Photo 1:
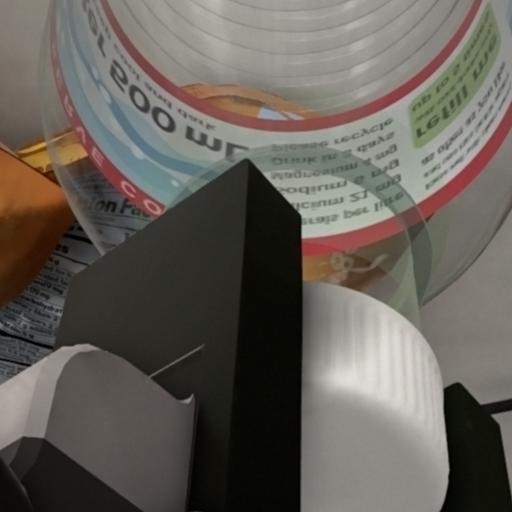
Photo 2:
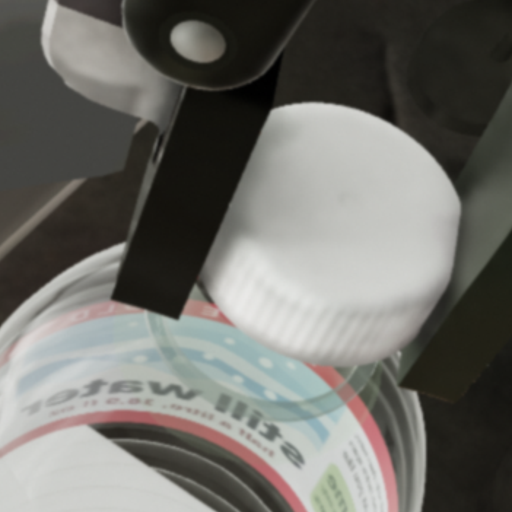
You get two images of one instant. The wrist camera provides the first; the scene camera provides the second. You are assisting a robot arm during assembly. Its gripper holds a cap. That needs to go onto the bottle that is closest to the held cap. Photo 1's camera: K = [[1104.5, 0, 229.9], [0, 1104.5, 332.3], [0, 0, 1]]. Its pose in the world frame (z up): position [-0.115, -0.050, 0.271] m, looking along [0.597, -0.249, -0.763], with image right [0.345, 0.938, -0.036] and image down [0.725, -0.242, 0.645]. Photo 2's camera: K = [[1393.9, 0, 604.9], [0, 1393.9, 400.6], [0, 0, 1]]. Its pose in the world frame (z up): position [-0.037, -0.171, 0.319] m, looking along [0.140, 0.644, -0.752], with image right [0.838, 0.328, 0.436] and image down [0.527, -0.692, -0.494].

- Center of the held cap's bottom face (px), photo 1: (289, 397)
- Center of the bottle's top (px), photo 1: (290, 274)
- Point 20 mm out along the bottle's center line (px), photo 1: (291, 416)
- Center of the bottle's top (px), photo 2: (269, 312)
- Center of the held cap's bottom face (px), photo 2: (319, 258)
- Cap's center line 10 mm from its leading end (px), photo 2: (346, 206)
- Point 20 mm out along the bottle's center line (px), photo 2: (316, 211)
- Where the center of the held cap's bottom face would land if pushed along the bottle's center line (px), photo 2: (283, 330)
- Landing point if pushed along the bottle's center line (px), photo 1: (288, 296)
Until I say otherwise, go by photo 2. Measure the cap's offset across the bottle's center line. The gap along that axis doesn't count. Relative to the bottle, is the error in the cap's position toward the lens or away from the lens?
Toward the lens
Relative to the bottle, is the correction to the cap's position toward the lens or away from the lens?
Away from the lens
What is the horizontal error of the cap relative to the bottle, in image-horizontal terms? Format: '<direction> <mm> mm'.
right 2 mm
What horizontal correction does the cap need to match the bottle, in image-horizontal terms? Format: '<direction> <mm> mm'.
left 2 mm
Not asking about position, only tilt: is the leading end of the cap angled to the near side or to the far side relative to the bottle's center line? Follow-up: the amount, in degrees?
2° to the far side
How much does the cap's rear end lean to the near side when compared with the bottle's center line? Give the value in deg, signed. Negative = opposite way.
2
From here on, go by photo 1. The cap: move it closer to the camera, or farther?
Closer
